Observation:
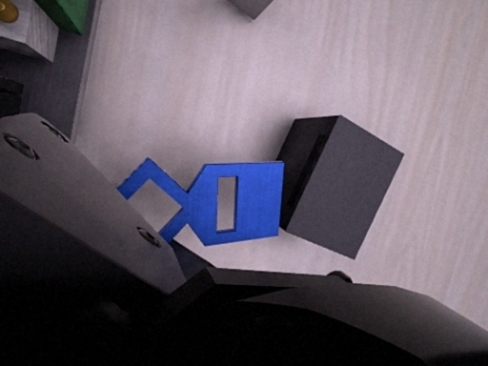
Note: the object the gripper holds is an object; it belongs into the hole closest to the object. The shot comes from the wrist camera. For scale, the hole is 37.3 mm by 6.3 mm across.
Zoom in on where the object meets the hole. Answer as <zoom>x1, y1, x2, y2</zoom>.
<zoom>80, 50, 370, 340</zoom>
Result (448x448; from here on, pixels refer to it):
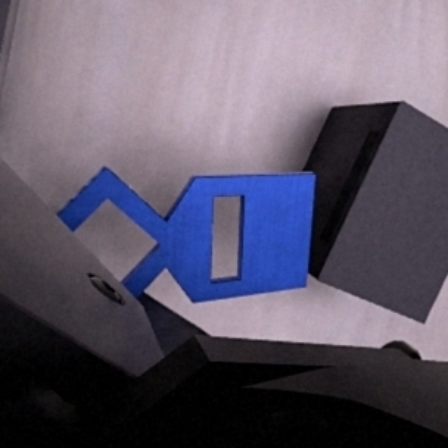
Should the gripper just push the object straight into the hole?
Not yet. Swing the object's rear end 24.3° up in the image and 9.0° farther from the camera, pivoting on its leading end. Turn it 2.4° counterclockwise, as seen from its rear end. Move the object 17.2 mm up in the image and 8.1 mm farther from the camera. Then guide it straight in.
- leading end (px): (308, 230)
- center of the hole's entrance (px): (349, 186)
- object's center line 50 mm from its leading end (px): (132, 246)
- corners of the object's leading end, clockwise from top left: (310, 172), (316, 174), (307, 287), (302, 283)
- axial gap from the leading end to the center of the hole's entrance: 9.8 mm
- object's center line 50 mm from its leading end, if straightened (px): (146, 158)
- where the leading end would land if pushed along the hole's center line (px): (335, 243)
